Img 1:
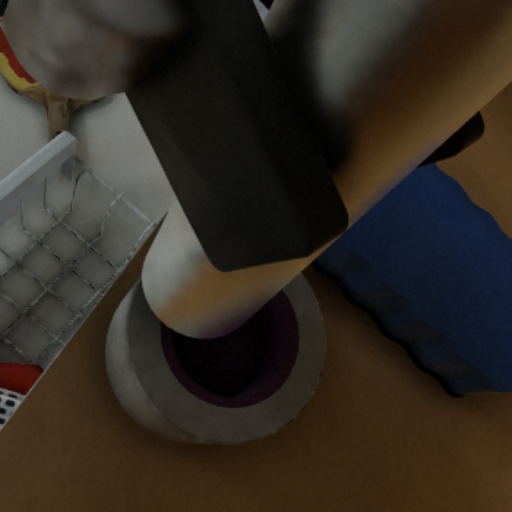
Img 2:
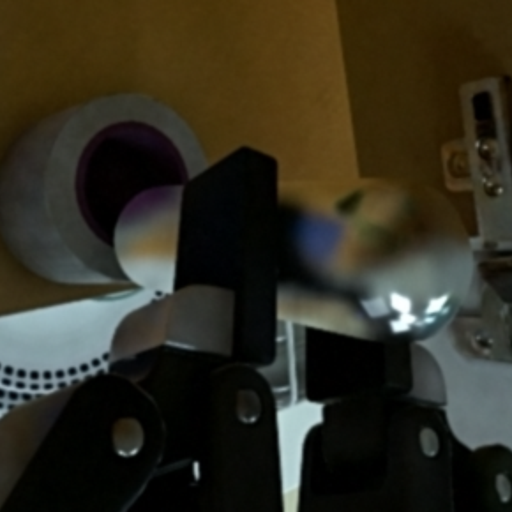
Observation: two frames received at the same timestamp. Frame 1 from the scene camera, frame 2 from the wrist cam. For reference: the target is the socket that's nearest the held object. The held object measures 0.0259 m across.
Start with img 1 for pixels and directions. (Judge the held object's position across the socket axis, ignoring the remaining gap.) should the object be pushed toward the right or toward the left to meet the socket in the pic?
toward the right
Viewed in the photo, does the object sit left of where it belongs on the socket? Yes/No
Yes
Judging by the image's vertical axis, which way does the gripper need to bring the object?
Down
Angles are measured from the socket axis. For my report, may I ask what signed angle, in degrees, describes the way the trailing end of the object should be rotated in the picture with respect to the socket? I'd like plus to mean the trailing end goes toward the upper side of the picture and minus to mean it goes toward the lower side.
-9°
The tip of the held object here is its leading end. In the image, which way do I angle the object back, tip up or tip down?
Tip up
